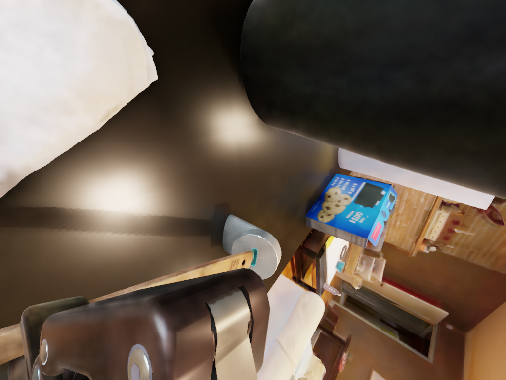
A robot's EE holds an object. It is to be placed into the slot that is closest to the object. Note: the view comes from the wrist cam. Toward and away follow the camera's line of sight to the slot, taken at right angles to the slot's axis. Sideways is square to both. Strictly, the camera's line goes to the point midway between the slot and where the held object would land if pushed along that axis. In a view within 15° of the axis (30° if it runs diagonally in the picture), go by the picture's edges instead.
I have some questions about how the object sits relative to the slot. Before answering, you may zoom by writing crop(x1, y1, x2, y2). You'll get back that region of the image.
crop(190, 210, 300, 320)
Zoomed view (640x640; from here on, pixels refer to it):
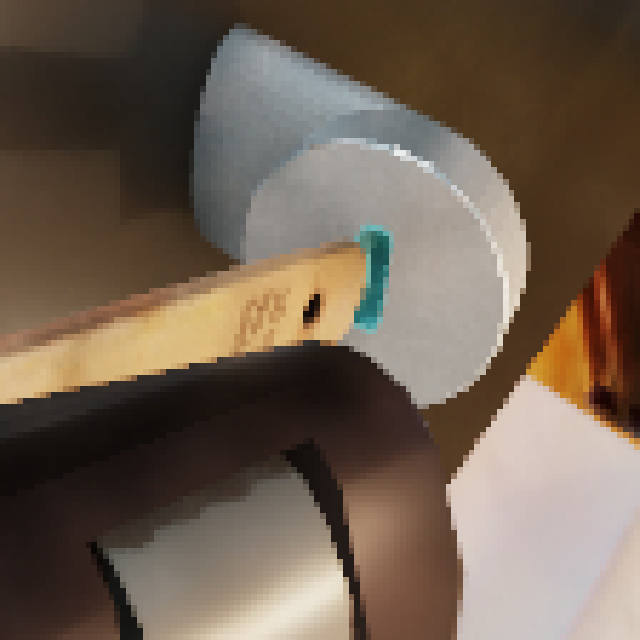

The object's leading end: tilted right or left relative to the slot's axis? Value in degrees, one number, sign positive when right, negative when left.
17

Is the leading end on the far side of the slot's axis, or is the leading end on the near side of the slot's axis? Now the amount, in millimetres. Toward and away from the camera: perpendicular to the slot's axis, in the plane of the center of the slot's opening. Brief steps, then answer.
Leading end at [349, 286], slot at [367, 277]
Gap along the axis ≈ 1.9 mm
Pushed straight in, it lands at [352, 282]
Its miss has a component of 12.9 px to the far side
Scale that way ≈ 3.9 px/mm
Offset = 12.9 / 3.9 = 3.3 mm
=> 3.3 mm to the far side

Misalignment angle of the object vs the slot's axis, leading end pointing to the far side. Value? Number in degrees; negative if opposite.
9
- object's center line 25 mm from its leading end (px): [286, 310]
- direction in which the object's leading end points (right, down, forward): [0.48, 0.12, 0.87]
